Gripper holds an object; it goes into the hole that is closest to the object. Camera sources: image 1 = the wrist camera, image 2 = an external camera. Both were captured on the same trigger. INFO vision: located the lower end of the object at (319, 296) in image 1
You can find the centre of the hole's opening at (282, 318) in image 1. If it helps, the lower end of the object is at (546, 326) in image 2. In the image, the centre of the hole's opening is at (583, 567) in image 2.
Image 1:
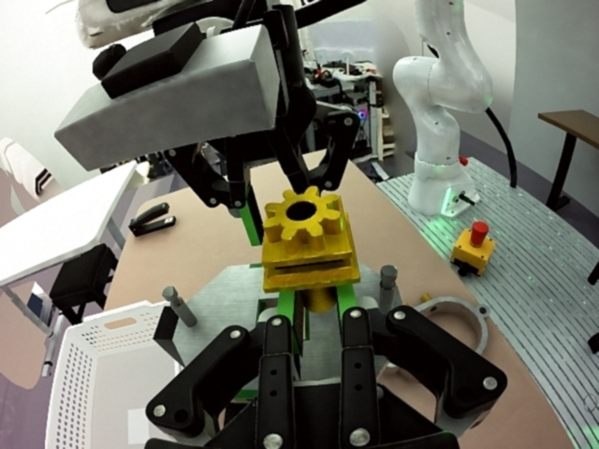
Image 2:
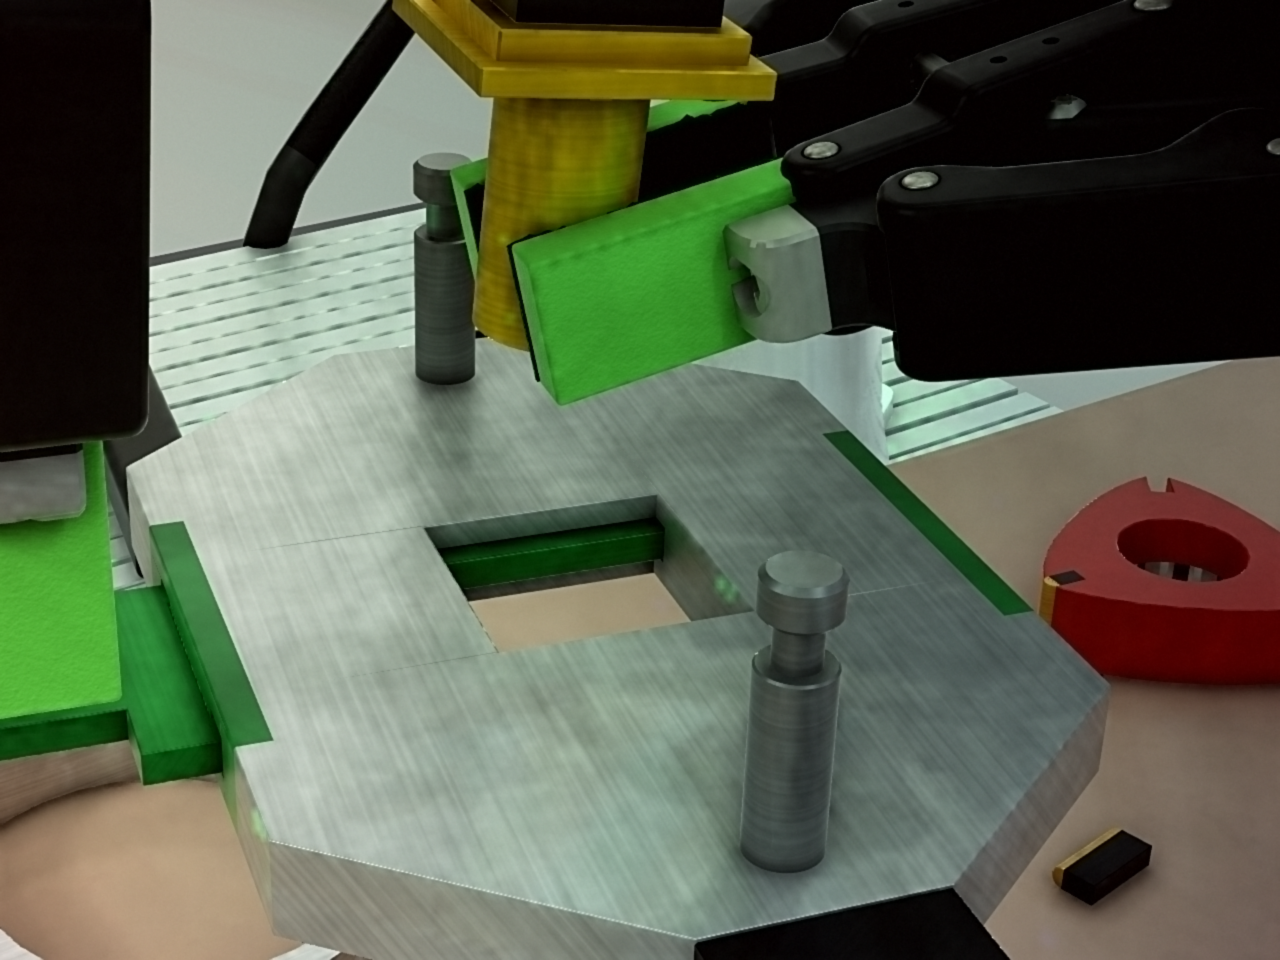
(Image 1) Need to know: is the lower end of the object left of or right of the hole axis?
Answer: Right
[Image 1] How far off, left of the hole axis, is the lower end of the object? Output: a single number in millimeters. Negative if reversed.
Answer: -26.4
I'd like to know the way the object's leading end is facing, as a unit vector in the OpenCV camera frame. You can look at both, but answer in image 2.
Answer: [-0.12, 0.90, 0.43]
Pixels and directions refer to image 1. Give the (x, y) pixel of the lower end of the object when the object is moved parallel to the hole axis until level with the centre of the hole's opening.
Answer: (323, 319)
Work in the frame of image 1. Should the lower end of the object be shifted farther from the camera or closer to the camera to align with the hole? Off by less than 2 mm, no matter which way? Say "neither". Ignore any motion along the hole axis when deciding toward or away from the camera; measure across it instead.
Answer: Farther
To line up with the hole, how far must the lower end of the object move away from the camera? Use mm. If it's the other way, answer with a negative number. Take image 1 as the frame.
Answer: 9.6
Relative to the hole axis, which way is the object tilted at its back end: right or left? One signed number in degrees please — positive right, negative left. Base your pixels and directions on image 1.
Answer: -1
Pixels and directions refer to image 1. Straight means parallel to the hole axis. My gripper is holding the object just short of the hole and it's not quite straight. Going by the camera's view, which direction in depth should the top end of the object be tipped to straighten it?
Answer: Away from the camera
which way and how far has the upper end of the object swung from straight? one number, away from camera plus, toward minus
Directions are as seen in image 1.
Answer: -5°
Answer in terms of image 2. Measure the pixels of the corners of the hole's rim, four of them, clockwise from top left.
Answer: (423, 526), (657, 493), (752, 610), (498, 651)
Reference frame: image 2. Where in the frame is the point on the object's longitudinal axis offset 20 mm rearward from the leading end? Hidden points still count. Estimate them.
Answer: (561, 197)
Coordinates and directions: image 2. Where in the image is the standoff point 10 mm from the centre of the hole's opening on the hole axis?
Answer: (585, 504)
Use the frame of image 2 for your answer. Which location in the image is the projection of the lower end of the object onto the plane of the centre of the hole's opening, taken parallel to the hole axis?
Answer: (543, 478)
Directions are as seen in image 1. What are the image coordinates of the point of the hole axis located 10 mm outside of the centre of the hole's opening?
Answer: (279, 310)
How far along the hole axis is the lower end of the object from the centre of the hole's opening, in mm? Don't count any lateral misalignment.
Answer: 25.1 mm
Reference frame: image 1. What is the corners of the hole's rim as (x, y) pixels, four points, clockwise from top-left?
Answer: (258, 299), (308, 295), (309, 340), (253, 343)
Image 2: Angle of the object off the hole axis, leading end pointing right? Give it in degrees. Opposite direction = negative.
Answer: -5
